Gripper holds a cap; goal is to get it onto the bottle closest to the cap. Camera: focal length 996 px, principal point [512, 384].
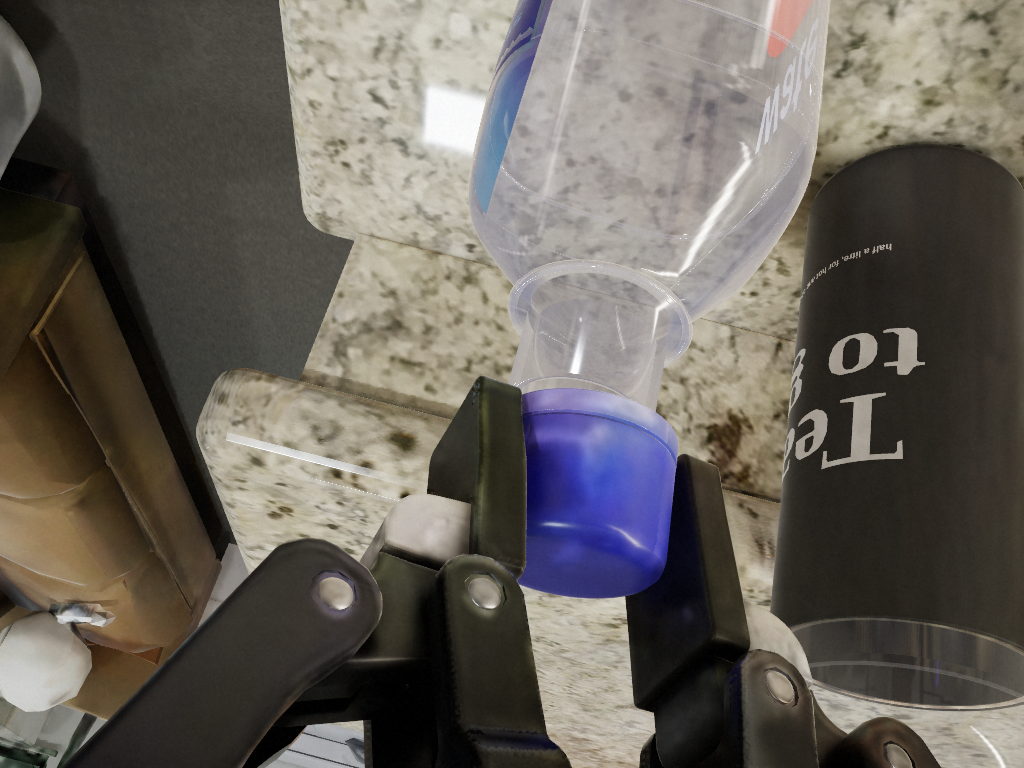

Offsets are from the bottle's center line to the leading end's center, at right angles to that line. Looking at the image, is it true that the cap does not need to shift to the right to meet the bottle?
Yes
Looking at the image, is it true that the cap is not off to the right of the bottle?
No
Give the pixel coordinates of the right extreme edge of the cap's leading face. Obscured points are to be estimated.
[676, 450]
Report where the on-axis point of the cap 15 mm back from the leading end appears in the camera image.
[573, 518]
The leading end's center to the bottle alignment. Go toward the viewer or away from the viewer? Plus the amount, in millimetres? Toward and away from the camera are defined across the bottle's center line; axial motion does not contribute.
0.4 mm away
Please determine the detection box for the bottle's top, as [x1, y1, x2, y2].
[504, 372, 652, 451]
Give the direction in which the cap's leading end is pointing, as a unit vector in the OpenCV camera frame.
[0.16, -0.85, 0.51]
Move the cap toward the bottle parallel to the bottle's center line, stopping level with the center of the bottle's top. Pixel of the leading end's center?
[589, 415]
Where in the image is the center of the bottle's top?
[578, 414]
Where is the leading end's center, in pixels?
[584, 435]
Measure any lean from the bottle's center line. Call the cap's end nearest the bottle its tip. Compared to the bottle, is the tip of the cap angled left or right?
Left.
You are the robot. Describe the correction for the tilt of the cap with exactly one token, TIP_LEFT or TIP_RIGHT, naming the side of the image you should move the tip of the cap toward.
TIP_RIGHT
